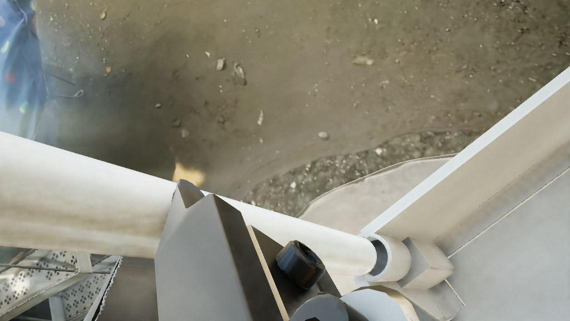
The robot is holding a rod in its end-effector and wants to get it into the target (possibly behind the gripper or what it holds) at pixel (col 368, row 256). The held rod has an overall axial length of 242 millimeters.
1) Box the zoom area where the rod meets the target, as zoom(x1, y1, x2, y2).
zoom(280, 191, 410, 321)
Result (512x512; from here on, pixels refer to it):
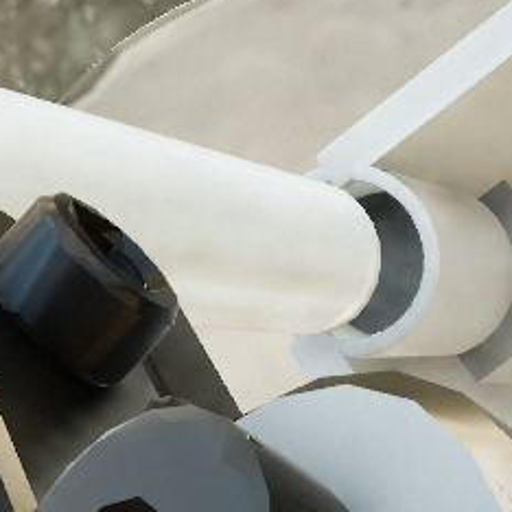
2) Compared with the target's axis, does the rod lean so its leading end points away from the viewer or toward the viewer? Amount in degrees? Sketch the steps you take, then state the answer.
If it were straight, the rod would be seen about 19° from end-on
It's seen about 18° from end-on
Its back end leans 19 - 18 = 1° toward the viewer, so its leading end points away from the viewer
=> 1 deg away
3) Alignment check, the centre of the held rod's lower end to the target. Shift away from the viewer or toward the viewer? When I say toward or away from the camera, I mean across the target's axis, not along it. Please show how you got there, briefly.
Leading end at (308, 257), target at (346, 258)
Gap along the axis ≈ 5.0 mm
Pushed straight in, it lands at (325, 260)
Its miss has a component of 21.2 px away from the viewer
Scale that way ≈ 10.03 px/mm
Offset = 21.2 / 10.03 = 2.1 mm
=> Toward
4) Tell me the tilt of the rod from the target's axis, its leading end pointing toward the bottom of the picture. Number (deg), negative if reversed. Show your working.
Leading end at (308, 257)
30 mm back along its center line: (195, 236)
If it were straight, that would be at (191, 242)
The difference has a component of 6.5 px toward the top of the picture
At about 12.37 px/mm, that's 6.5 / 12.37 = 0.5 mm
Its back end leans asin(0.5 / 30) = 1° that way, so its leading end points toward the bottom of the picture
=> 1
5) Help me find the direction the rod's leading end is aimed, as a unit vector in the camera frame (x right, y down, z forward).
[0.43, 0.21, 0.88]
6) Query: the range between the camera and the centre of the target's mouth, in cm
21.2 cm
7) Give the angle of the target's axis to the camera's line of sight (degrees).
18
